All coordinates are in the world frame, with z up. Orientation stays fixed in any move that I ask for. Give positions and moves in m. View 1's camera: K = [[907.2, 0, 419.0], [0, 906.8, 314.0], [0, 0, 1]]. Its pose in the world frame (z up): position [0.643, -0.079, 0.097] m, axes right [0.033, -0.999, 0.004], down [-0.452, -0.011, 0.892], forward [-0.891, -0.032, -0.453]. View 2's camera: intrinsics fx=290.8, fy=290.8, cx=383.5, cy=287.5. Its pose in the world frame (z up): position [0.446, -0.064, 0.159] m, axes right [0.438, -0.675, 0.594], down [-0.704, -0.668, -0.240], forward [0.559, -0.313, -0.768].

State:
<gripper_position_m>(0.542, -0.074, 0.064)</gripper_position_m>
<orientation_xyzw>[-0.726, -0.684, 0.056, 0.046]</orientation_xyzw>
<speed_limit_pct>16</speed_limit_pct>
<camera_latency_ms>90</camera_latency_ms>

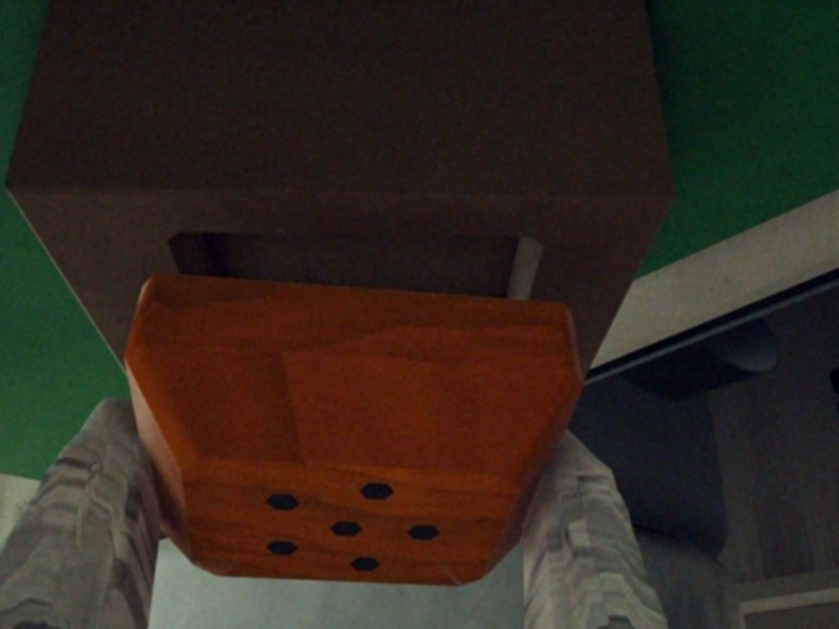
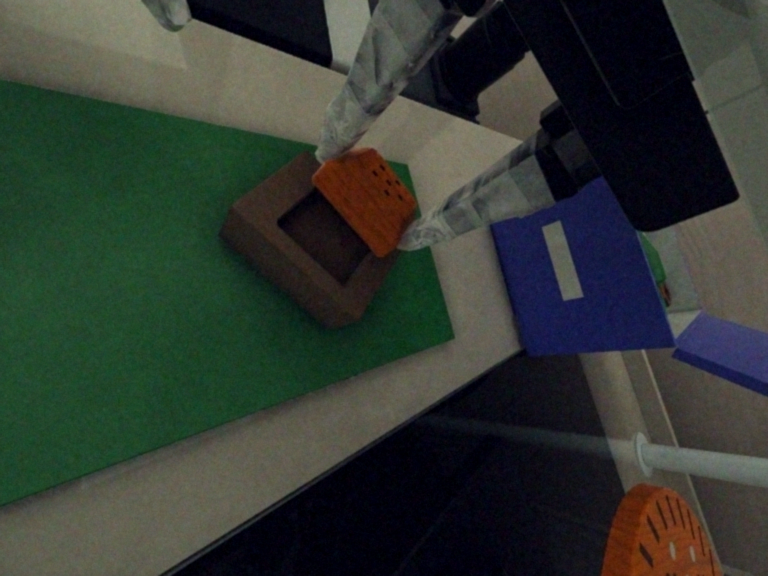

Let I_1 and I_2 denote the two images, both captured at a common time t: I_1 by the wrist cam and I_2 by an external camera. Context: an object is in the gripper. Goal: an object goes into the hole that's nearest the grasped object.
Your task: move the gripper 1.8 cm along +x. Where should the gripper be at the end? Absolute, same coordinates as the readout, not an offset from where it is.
(0.560, -0.074, 0.064)
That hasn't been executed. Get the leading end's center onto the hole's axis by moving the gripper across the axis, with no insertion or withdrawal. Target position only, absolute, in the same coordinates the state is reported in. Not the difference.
(0.531, -0.074, 0.064)
